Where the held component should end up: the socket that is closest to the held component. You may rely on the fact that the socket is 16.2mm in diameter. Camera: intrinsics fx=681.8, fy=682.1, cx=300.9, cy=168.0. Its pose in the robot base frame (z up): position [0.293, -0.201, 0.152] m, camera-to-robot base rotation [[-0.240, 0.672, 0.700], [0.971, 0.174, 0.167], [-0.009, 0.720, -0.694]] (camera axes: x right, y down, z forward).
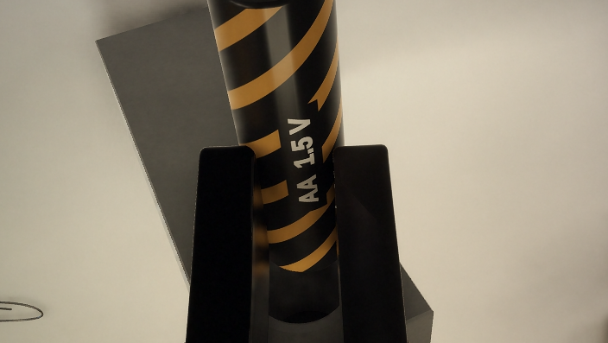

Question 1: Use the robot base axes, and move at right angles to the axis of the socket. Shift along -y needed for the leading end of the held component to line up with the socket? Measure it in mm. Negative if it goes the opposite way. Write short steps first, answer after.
Move right ≈ -1.7 mm, along [-0.31, 0.94, -0.11]
Move to the far side ≈ -2.7 mm, along [0.04, -0.11, -0.99]
y: -1.7 × 0.94 + -2.7 × -0.11 = -1.3 mm
=> +1.3

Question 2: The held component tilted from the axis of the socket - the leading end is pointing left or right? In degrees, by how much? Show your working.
Leading end at [305, 237]
30 mm back along its center line: [285, 95]
If it were straight, that would be at [288, 92]
The difference has a component of 3.2 px left
At about 7.79 px/mm, that's 3.2 / 7.79 = 0.4 mm
Its back end leans asin(0.4 / 30) = 1° that way, so its leading end points right
=> right, 1°

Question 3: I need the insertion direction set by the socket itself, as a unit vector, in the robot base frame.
[0.95, 0.32, 0.00]

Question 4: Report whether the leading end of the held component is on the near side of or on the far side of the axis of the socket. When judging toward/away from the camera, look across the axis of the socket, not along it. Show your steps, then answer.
Leading end at [305, 237], socket at [300, 280]
Gap along the axis ≈ 7.7 mm
Pushed straight in, it lands at [308, 266]
Its miss has a component of 13.2 px to the far side
Scale that way ≈ 4.94 px/mm
Offset = 13.2 / 4.94 = 2.7 mm
=> far side

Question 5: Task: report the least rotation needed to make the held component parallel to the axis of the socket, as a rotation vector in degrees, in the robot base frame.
[0, -1, -1]

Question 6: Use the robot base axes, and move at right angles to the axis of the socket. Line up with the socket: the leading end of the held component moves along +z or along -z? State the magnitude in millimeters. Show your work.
Move right ≈ -1.7 mm, along [-0.31, 0.94, -0.11]
Move to the far side ≈ -2.7 mm, along [0.04, -0.11, -0.99]
z: -1.7 × -0.11 + -2.7 × -0.99 = 2.9 mm
=> +z, 2.9 mm
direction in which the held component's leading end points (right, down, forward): [0.09, 0.68, 0.73]
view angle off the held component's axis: 38°
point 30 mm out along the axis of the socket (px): [282, 151]
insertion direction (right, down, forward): [0.08, 0.69, 0.72]
